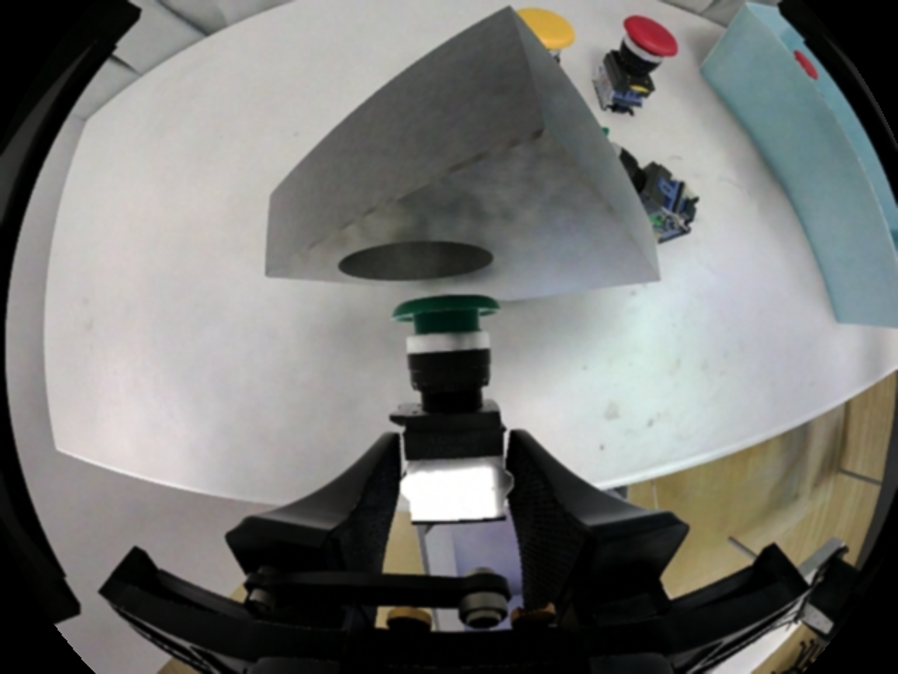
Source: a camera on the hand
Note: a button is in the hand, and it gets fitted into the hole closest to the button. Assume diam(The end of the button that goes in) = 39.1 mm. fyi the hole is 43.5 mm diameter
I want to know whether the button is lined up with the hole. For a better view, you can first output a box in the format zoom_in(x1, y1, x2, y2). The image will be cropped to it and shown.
zoom_in(240, 150, 630, 540)
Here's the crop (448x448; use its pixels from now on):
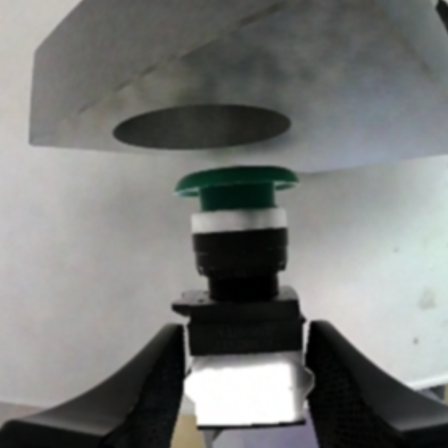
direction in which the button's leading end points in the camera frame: [-0.06, -1.00, 0.03]
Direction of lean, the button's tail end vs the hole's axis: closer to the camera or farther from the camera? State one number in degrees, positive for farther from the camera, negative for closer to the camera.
0
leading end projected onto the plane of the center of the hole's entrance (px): (235, 149)
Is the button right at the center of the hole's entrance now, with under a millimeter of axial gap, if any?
no
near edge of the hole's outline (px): (195, 104)
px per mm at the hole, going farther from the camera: 1.0
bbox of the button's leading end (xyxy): [180, 161, 292, 179]
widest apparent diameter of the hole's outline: 179 px
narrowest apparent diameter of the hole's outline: 45 px
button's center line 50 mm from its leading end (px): (246, 332)
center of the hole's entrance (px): (202, 131)
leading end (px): (236, 171)
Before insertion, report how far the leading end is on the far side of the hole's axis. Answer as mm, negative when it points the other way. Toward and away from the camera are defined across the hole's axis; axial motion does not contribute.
25.3
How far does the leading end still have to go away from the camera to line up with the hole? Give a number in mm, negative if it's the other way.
-25.3
